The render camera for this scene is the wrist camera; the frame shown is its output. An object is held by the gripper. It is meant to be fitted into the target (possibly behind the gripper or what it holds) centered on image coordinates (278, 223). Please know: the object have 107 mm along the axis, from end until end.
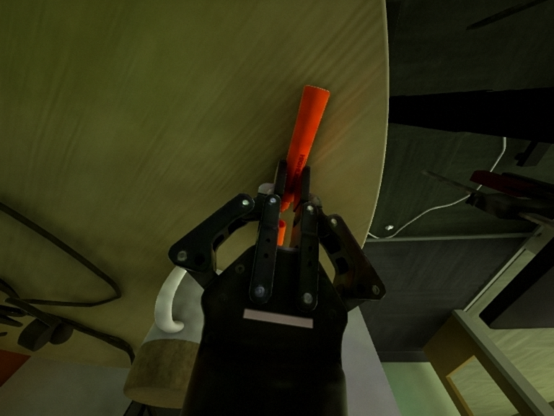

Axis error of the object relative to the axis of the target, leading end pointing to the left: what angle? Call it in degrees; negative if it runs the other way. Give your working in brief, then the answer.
Leading end at (280, 213)
50 mm back along its center line: (294, 166)
If it were straight, that would be at (287, 165)
The difference has a component of 6.7 px to the right
At about 1.16 px/mm, that's 6.7 / 1.16 = 5.8 mm
Its rear end leans asin(5.8 / 50) = 7° that way, so its leading end points to the left
Final answer: 7
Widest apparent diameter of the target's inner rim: 11 px
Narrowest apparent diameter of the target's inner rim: 7 px
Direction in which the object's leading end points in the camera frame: [-0.23, 0.81, 0.53]
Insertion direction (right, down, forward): [-0.12, 0.85, 0.52]
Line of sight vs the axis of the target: 54 deg
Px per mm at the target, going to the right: 0.9
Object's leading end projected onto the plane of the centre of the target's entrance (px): (278, 224)
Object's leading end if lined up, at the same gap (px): (280, 212)
